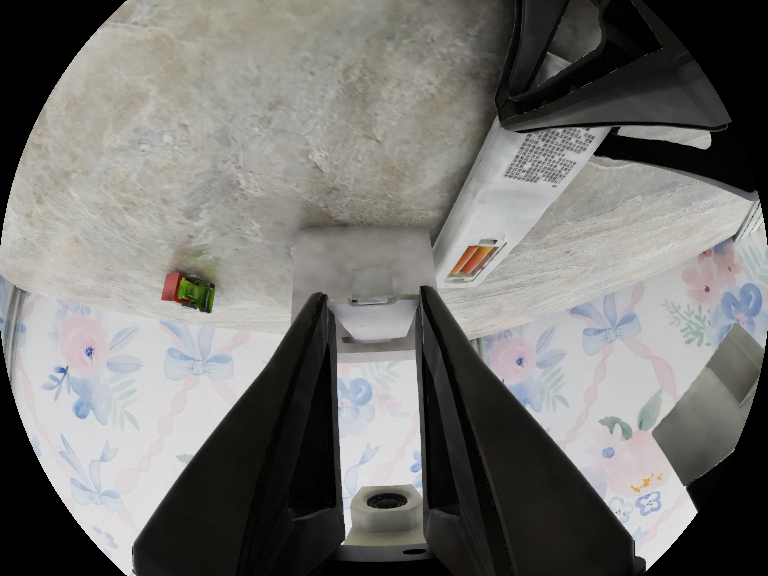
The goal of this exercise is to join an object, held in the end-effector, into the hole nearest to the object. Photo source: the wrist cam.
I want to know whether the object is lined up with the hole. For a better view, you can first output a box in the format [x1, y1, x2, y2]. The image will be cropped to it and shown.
[320, 260, 440, 380]
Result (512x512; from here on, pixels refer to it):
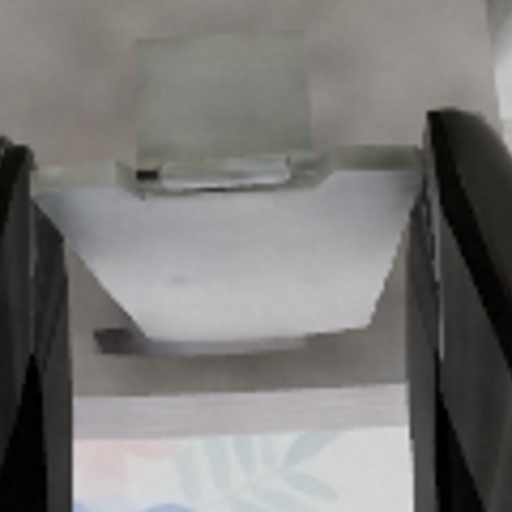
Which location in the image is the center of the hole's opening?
[198, 339]
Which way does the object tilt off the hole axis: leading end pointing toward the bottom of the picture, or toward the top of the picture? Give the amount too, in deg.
up, 1 degree
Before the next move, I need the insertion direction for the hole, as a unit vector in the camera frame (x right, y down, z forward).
[-0.08, 0.36, 0.93]
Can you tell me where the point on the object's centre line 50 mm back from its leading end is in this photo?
[234, 212]
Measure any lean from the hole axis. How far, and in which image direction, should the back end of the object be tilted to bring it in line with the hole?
6° to the right
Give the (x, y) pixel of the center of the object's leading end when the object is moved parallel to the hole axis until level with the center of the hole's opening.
[250, 346]
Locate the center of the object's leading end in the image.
[257, 327]
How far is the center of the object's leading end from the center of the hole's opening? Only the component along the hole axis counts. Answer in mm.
Hard to tell from nearly end-on: probably 7 to 22 mm. A look from the side would settle it.
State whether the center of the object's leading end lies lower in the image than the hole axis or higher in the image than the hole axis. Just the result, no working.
lower
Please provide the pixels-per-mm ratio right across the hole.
8.1
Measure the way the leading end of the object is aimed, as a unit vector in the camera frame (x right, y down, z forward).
[0.02, 0.34, 0.94]
